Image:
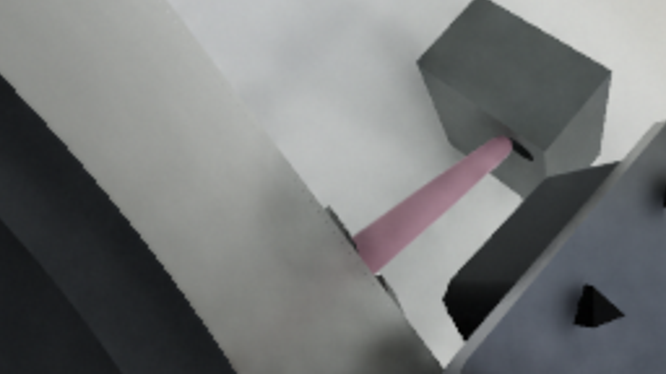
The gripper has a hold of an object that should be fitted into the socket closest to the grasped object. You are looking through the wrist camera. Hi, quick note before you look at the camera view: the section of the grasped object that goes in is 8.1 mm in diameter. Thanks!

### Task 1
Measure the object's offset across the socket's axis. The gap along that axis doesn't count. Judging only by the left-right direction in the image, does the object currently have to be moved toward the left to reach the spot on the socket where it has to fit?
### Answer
No
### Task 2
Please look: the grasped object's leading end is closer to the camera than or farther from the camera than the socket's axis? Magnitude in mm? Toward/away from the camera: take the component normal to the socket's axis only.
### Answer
Unclear from this view: probably between 14 mm closer and 3 mm closer. A closer look or another angle would help.
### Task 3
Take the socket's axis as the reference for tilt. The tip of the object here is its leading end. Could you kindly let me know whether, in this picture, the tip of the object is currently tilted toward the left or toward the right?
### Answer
The tip is tilted toward the right.
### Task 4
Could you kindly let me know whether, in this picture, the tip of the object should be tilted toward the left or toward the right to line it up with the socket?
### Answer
The tip should be tilted toward the left.
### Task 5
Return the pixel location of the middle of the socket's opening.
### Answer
(519, 149)
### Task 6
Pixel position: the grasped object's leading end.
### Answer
(508, 140)
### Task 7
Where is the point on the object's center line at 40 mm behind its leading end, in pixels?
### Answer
(381, 240)
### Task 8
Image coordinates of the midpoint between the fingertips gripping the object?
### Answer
(315, 287)
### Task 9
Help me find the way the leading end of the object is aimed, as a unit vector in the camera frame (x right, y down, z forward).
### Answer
[0.79, -0.59, 0.16]
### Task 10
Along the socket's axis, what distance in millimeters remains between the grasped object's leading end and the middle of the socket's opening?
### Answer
1 mm
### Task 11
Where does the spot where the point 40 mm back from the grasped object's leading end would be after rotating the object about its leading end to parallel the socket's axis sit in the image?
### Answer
(403, 264)
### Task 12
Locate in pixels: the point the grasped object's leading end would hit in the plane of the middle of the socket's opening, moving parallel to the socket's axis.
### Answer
(511, 136)
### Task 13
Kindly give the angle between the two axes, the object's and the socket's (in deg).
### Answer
11°
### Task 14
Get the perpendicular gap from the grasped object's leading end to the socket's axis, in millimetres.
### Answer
5 mm
